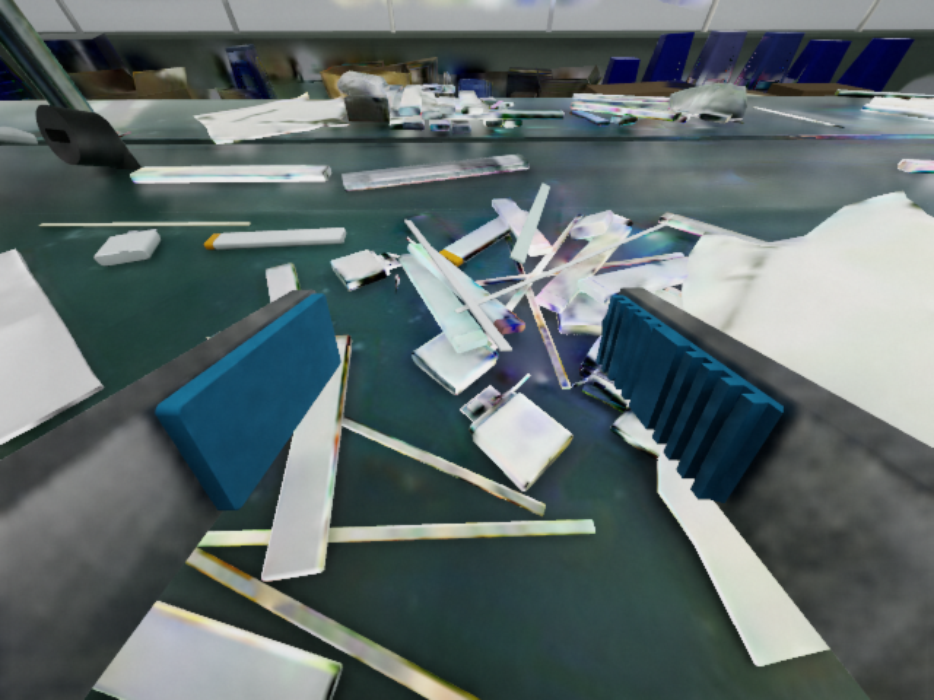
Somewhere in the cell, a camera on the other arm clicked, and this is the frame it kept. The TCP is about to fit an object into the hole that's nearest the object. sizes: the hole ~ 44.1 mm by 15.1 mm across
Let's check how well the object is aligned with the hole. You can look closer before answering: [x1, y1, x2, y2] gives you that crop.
[0, 80, 150, 230]
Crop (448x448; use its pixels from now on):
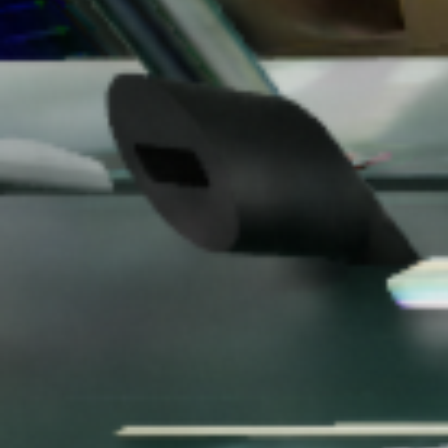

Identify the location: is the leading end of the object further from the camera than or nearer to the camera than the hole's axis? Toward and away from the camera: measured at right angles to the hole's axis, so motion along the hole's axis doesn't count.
Nearer

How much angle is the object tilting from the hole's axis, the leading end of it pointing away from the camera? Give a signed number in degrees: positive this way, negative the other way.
1
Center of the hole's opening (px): (172, 166)
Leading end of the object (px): (73, 167)
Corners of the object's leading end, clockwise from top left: (30, 139), (104, 163), (117, 196), (44, 171)
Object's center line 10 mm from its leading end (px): (37, 163)
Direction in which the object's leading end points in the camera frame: [0.26, -0.44, 0.86]
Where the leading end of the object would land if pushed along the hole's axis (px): (204, 180)
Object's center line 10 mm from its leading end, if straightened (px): (37, 164)
